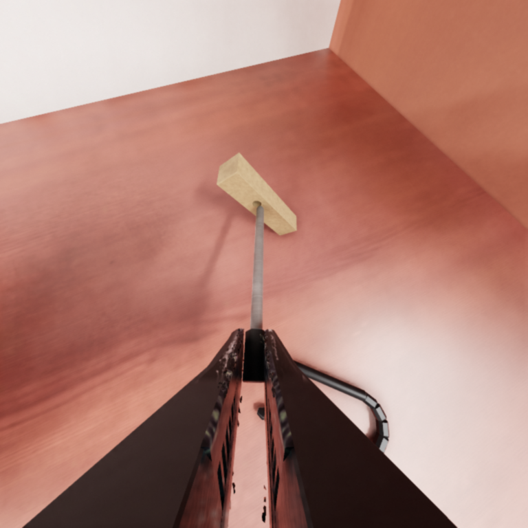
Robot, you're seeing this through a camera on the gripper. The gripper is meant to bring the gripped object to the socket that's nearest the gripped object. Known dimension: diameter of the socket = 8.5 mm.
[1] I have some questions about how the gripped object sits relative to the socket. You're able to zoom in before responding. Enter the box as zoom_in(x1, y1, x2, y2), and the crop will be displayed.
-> zoom_in(220, 170, 320, 270)
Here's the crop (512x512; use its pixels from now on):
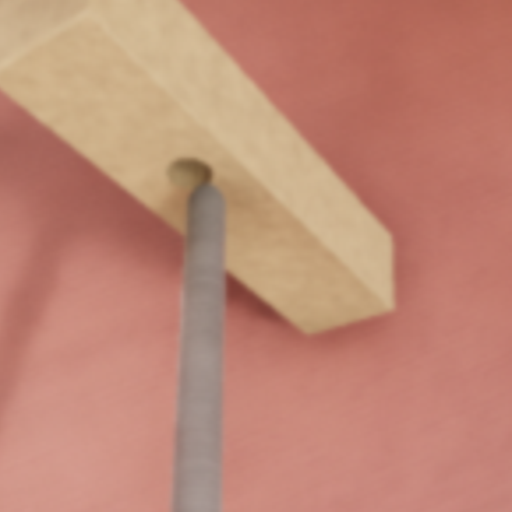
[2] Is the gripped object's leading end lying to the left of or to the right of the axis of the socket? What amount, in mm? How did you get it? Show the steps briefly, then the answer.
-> Leading end at (206, 194), socket at (189, 174)
Gap along the axis ≈ 3.0 mm
Pushed straight in, it lands at (207, 180)
Its miss has a component of 18.2 px to the right
Scale that way ≈ 5.58 px/mm
Offset = 18.2 / 5.58 = 3.3 mm
So: 3.3 mm right
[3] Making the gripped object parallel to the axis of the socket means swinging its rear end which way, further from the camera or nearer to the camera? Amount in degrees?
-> 17° further
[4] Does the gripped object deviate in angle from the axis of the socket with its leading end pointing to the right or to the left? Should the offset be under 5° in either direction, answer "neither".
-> neither
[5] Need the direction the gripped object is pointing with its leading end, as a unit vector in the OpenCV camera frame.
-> [0.01, -0.81, 0.59]
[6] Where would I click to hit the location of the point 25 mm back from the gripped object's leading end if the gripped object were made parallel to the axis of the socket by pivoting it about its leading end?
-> (199, 316)
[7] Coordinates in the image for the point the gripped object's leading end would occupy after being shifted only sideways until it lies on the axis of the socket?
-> (188, 187)
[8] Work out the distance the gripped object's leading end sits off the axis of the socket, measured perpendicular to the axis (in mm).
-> 3.6
